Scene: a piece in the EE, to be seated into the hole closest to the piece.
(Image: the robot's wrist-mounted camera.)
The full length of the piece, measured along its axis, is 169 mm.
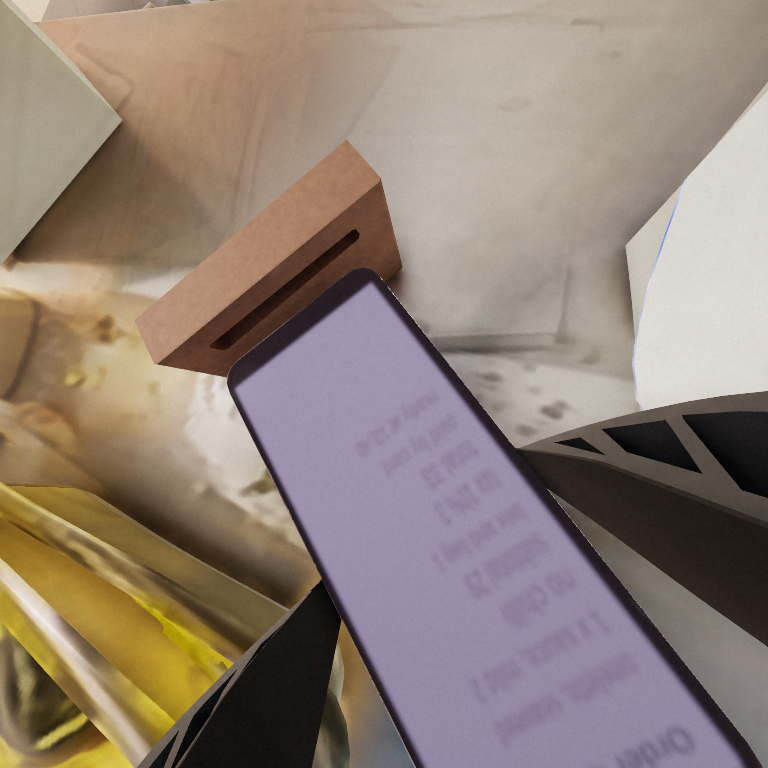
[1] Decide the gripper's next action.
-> Swing the piece's tail end 2° further from the camera, pivoting on its leading end. Shift the piece 3.0 mm to the right. Then push it straight in.
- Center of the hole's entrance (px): [285, 293]
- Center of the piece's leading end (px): [293, 320]
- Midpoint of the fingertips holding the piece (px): [414, 510]
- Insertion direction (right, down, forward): [-0.56, -0.80, 0.22]
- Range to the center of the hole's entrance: 12.1 cm
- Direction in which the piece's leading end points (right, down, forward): [-0.55, -0.80, 0.26]
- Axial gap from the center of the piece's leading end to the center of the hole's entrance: 12.3 mm
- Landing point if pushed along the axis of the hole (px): [279, 297]
